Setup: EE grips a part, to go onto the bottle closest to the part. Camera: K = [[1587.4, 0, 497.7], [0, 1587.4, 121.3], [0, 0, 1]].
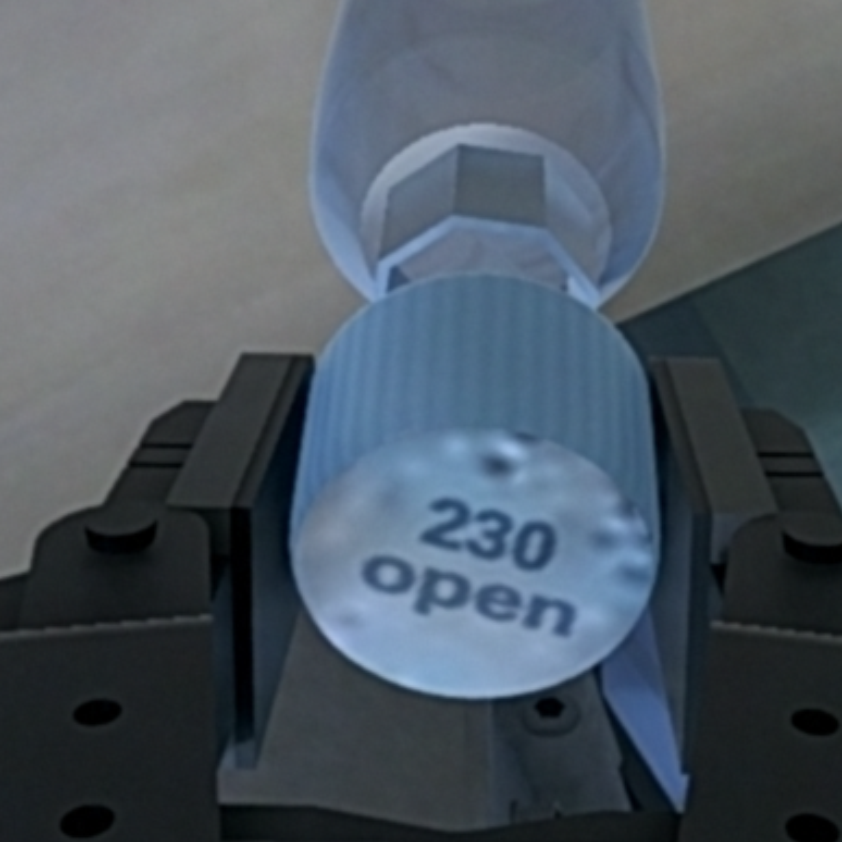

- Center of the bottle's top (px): (482, 317)
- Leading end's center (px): (480, 410)
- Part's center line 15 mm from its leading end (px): (476, 513)
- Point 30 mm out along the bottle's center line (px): (476, 478)
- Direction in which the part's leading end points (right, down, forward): [0.01, -0.46, 0.89]
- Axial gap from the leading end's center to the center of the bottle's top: 31 mm
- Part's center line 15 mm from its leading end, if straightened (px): (476, 510)
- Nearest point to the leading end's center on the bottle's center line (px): (476, 486)
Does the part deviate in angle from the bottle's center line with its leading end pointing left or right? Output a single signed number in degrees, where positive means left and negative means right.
0
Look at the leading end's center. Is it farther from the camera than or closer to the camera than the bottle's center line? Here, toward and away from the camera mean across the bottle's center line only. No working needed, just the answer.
Closer
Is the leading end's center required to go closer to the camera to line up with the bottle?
No
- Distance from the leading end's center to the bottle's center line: 10 mm
